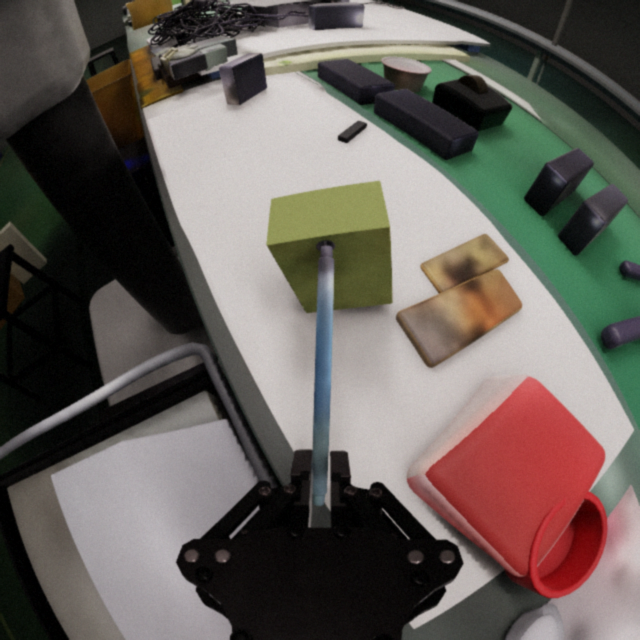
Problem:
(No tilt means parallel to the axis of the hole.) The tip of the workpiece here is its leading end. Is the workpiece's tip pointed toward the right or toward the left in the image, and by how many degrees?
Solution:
Toward the right, 4°
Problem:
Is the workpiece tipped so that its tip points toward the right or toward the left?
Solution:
Its tip points toward the right.
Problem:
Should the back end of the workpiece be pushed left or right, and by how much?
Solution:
Right, 4°
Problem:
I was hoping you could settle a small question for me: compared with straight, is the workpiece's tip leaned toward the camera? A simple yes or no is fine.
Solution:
Yes
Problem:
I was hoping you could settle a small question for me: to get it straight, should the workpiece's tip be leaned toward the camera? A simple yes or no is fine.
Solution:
No
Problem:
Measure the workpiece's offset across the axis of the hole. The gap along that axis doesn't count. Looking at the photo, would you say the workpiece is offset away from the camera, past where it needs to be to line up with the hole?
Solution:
No
